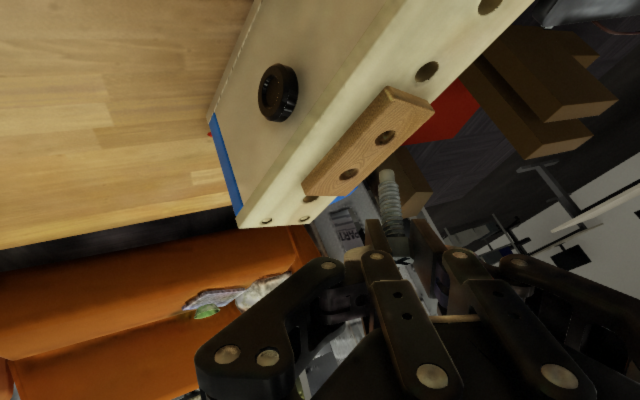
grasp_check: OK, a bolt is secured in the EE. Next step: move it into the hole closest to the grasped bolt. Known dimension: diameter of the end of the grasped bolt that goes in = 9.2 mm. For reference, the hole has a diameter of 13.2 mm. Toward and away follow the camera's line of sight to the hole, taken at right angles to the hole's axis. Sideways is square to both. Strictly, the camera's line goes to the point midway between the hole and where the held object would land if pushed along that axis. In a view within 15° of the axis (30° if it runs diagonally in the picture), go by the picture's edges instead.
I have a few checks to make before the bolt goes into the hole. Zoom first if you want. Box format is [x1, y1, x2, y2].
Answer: [300, 110, 430, 240]
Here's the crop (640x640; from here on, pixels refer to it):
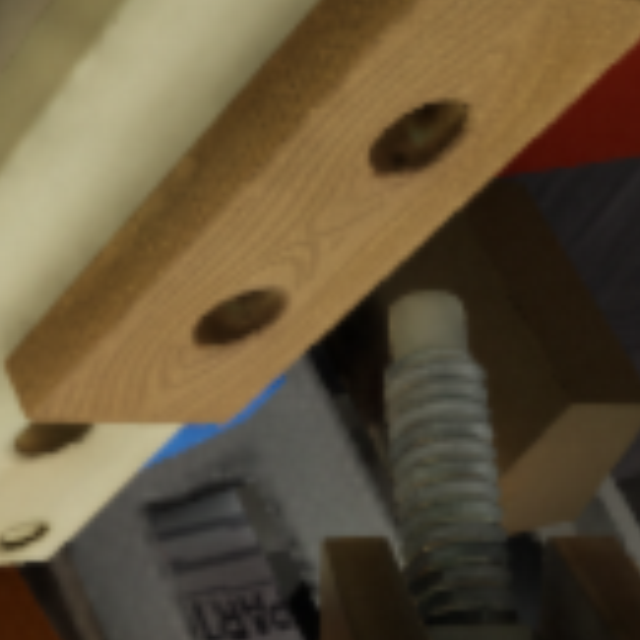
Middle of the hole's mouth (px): [419, 139]
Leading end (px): [425, 308]
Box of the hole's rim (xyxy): [369, 101, 469, 175]
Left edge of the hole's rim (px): [371, 168]
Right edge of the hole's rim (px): [468, 110]
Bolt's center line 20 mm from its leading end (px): [443, 462]
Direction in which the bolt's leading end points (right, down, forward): [0.00, -0.88, 0.47]
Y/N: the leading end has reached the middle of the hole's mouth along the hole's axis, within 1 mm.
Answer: No
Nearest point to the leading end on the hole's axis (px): [502, 281]
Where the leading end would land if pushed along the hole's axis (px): [345, 164]
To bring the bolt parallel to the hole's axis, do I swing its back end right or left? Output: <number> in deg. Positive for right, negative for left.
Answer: 18.0
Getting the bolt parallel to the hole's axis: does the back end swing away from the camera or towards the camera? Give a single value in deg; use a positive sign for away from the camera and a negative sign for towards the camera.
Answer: 10.7
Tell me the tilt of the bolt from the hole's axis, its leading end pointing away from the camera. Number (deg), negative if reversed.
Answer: 10.7
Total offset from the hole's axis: 9.9 mm
